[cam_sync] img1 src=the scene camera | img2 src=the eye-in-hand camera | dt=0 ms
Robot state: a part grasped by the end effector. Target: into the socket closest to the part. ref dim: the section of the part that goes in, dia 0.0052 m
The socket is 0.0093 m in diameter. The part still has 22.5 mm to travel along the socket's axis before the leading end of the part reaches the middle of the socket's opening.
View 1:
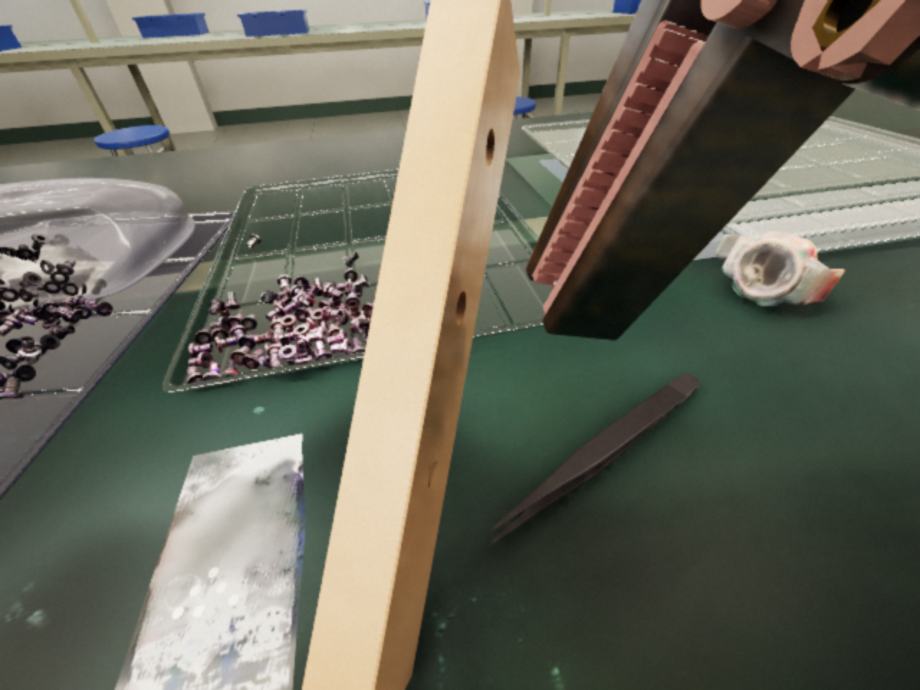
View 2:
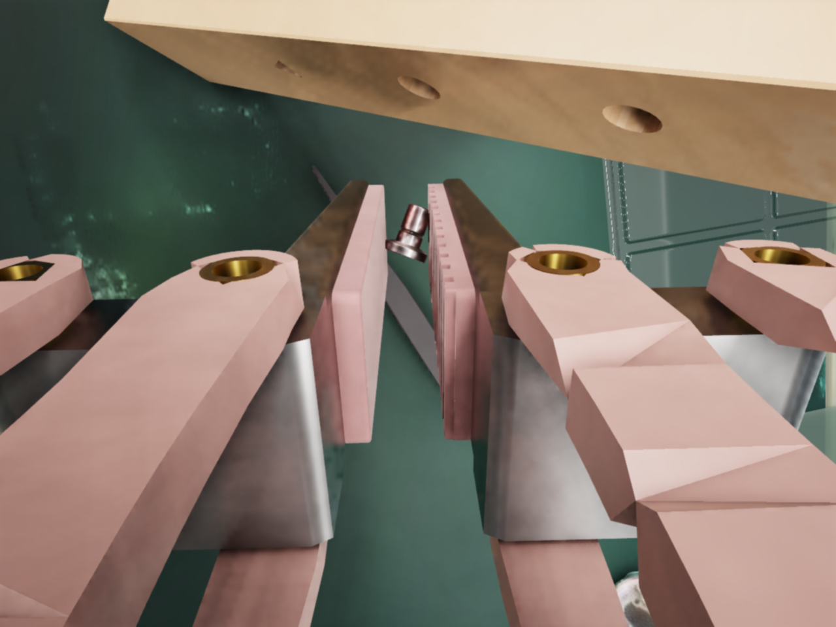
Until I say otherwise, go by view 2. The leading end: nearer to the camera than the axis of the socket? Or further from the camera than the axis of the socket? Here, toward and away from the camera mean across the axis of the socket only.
Nearer

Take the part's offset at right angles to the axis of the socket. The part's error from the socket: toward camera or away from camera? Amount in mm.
Toward camera, 3 mm.

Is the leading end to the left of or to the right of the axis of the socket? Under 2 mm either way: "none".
Right

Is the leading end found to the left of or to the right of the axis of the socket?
Right

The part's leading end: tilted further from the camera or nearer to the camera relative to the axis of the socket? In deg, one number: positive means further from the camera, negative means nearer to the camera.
-2

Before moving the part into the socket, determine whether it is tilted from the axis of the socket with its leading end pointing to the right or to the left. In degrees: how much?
1 deg left

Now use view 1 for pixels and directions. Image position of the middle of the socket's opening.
(461, 308)

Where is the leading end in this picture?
(552, 289)

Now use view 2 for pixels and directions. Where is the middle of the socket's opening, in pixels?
(419, 88)

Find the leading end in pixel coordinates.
(420, 207)

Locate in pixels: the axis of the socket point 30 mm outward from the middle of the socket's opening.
(366, 226)

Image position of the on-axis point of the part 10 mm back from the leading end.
(403, 254)

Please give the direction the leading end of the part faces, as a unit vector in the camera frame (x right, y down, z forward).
[0.35, -0.93, -0.11]

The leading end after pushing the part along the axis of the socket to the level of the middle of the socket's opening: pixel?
(462, 101)

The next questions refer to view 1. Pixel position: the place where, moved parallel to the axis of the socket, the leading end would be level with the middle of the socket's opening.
(469, 277)

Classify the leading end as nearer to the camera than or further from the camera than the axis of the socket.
Further

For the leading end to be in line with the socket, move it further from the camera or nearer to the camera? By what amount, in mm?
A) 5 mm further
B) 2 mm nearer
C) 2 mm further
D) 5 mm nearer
D

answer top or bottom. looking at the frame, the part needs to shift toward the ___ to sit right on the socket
bottom

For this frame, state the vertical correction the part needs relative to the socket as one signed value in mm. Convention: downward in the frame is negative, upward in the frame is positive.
-8 mm
